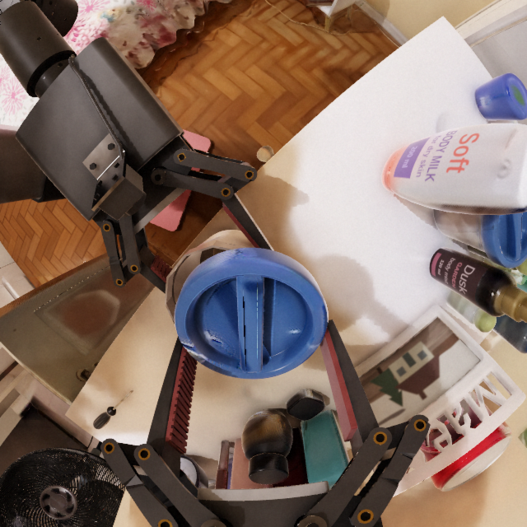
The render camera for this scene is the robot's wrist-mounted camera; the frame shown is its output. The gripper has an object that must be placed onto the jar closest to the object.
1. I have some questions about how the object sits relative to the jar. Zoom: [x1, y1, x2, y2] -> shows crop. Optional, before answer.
[130, 190, 410, 470]
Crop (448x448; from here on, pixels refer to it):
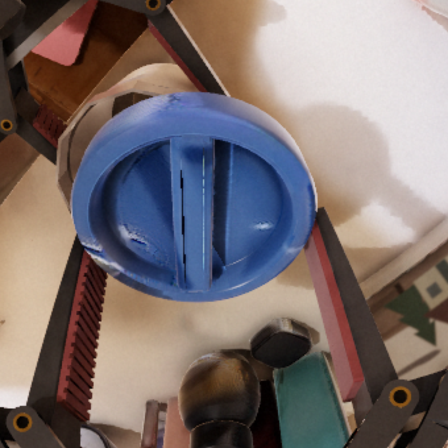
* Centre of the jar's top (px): x=142, y=179
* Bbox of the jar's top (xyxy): [55, 89, 234, 254]
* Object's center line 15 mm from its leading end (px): x=192, y=222
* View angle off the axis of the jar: 27°
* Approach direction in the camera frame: [-0.02, -0.29, 0.96]
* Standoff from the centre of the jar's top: 16 mm
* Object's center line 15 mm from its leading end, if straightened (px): x=191, y=216
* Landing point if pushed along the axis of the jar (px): x=193, y=178
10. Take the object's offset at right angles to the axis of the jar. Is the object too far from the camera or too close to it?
Too close to the camera, by 5 mm.
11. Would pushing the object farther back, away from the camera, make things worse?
No
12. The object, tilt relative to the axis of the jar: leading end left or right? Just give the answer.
Left
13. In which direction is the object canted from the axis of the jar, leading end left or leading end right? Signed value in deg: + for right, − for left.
-3
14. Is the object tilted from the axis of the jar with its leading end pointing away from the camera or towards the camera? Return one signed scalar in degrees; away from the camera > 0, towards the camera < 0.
-9
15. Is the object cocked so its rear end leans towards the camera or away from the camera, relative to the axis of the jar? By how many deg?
Away, 9°
